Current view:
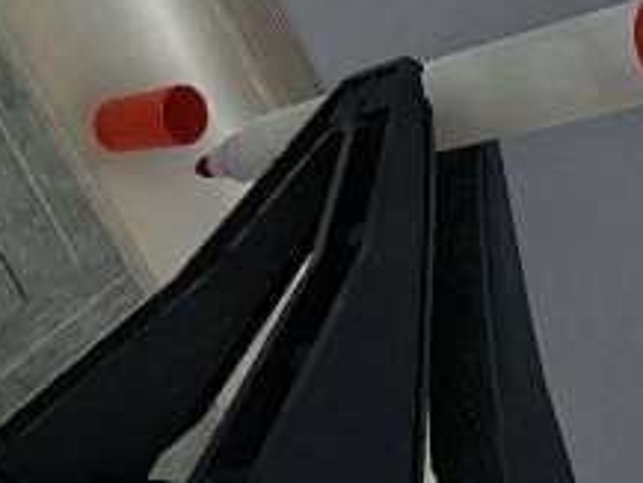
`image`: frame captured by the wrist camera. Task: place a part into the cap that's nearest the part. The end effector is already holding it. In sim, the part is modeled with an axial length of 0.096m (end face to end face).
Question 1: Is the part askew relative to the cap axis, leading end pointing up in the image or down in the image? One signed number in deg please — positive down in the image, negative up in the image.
5.8
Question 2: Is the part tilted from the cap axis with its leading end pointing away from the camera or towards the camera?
Away
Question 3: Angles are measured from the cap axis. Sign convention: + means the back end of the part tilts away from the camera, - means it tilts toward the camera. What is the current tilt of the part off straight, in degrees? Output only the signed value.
-2.6
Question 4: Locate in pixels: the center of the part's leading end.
(197, 169)
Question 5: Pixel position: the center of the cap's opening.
(184, 114)
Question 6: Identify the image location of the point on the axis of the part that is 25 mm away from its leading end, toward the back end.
(285, 146)
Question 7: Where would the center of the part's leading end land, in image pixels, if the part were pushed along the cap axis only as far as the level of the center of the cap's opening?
(194, 169)
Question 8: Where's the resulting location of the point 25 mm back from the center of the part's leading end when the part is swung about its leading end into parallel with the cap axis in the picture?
(293, 162)
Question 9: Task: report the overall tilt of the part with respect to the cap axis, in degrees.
6.3
